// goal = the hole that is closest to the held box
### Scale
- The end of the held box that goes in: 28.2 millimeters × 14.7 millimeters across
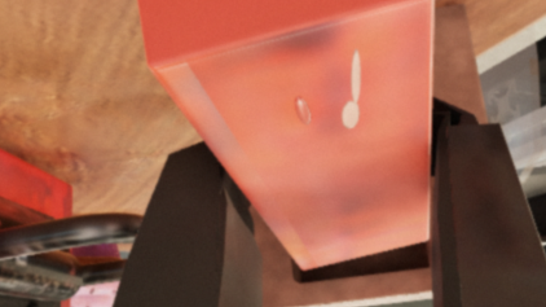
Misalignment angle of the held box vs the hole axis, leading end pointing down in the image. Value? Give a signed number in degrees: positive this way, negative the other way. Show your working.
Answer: Leading end at (357, 224)
50 mm back along its center line: (338, 138)
If it were straight, that would be at (344, 167)
The difference has a component of 30.2 px up in the image
At about 6.52 px/mm, that's 30.2 / 6.52 = 4.6 mm
Its rear end leans asin(4.6 / 50) = 5° that way, so its leading end points down in the image
Answer: 5
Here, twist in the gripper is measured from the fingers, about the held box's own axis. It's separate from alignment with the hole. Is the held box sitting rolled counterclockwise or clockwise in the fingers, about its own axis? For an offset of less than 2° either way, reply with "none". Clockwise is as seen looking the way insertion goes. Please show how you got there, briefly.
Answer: Across its leading end, its midline runs from (294, 239) to (420, 209)
Square in the fingers, that would run from (292, 230) to (422, 218)
So it's rolled about 9° counterclockwise
Answer: counterclockwise
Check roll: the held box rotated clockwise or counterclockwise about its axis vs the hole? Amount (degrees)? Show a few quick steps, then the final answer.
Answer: Across its leading end, its midline runs from (294, 239) to (420, 209)
Matched to the hole, that would run from (293, 233) to (422, 215)
So it's rolled about 6° counterclockwise
Answer: counterclockwise, 6°
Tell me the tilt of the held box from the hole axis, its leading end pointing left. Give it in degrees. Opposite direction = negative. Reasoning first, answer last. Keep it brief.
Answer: Leading end at (357, 224)
50 mm back along its center line: (338, 138)
If it were straight, that would be at (344, 167)
The difference has a component of 5.8 px left
At about 6.77 px/mm, that's 5.8 / 6.77 = 0.9 mm
Its rear end leans asin(0.9 / 50) = 1° that way, so its leading end points right
Answer: -1
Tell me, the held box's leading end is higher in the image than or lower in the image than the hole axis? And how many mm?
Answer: higher, 1.7 mm
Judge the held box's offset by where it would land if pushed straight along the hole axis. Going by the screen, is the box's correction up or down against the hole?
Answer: The correction is down on the screen.
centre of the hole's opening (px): (358, 235)
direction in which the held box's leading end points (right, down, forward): [0.16, 0.33, 0.93]
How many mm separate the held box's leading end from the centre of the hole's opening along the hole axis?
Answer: Can't tell exactly from nearly end-on: probably 0 to 10 mm. A look from the side would settle it.
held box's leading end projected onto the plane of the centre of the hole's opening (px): (357, 228)
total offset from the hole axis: 1.7 mm
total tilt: 5°
